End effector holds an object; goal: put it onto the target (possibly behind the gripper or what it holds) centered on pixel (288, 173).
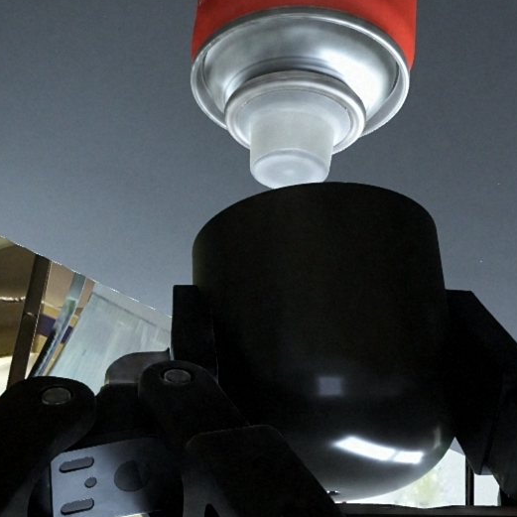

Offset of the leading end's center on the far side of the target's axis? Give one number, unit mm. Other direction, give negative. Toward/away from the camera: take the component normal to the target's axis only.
1.1
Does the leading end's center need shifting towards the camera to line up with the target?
yes
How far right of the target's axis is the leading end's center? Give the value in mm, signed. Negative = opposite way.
6.3
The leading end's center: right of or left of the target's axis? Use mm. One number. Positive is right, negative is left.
6.3
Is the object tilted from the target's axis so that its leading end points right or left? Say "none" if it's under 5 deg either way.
left
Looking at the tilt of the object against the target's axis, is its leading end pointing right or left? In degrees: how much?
left, 7.7 deg
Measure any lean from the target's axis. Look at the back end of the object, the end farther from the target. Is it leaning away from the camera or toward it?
Toward it
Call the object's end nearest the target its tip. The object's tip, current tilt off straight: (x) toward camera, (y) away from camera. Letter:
y
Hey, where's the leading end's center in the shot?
(311, 250)
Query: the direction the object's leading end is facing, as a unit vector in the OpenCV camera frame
[0.02, -0.90, 0.43]
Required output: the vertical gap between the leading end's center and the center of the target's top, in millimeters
18.1 mm
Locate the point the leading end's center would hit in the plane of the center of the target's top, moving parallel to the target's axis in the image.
(317, 177)
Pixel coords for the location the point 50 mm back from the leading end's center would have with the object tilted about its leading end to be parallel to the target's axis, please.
(292, 480)
